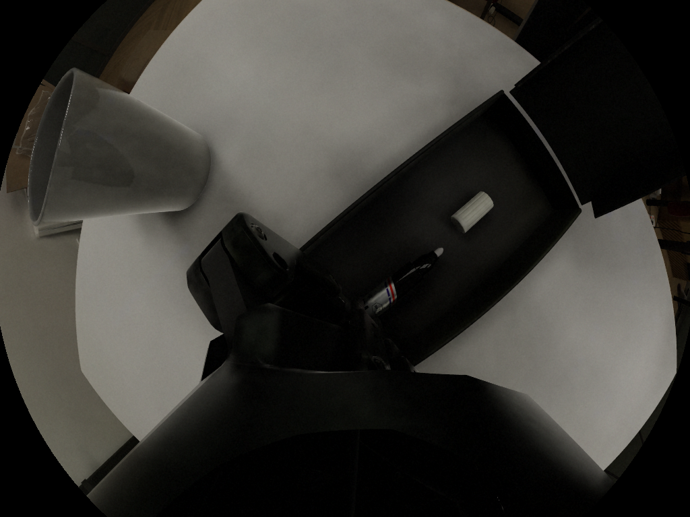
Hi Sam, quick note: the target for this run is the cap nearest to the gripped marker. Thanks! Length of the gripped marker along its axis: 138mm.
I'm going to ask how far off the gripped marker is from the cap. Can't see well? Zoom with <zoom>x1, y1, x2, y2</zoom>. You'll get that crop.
<zoom>400, 180, 510, 290</zoom>
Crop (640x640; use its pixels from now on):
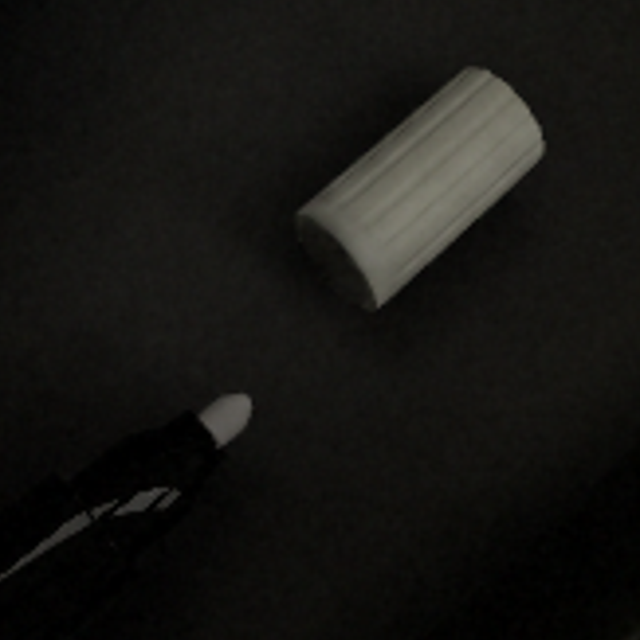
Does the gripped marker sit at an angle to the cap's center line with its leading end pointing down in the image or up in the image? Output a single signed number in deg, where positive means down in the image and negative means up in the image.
0
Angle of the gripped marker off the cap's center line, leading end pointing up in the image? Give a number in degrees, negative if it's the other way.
0
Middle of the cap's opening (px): (332,264)
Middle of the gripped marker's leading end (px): (249,397)
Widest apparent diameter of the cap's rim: 108 px
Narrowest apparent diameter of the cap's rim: 29 px
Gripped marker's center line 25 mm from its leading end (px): (68,548)
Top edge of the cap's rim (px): (298,222)
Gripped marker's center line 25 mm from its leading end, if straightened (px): (68,547)
